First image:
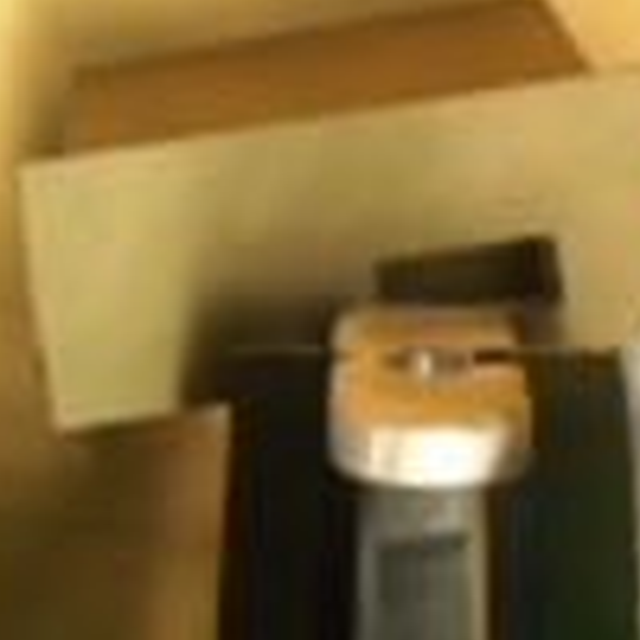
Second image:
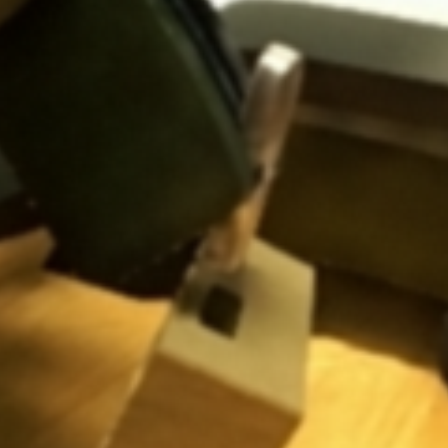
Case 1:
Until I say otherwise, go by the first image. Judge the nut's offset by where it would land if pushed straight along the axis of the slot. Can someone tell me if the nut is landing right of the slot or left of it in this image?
It's landing left of it.

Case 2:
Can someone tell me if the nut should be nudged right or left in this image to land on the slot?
It should be nudged right.

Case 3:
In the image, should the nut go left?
No

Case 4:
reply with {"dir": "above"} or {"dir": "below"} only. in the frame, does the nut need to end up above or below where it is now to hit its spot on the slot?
{"dir": "above"}

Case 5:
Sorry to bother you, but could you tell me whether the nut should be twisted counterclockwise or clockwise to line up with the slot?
Counterclockwise

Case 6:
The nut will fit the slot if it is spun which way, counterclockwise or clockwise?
counterclockwise

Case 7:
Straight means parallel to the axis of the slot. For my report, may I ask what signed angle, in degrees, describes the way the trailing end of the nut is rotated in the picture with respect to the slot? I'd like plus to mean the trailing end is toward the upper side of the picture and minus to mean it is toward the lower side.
-11°
